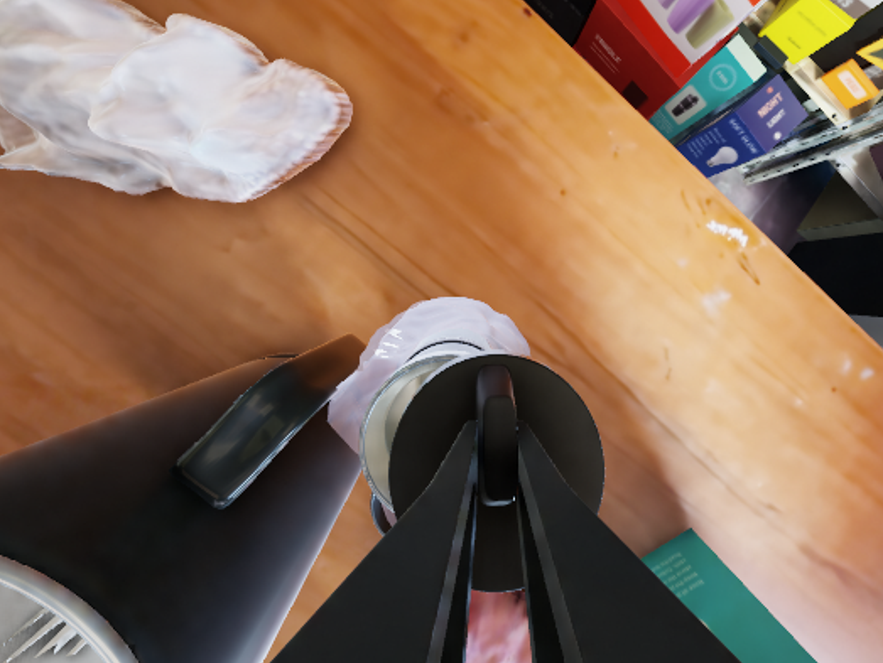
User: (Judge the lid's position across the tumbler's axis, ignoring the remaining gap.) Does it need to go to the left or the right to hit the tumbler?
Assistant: left
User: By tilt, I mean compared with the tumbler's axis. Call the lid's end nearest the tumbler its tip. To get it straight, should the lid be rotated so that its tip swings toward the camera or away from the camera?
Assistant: Toward the camera
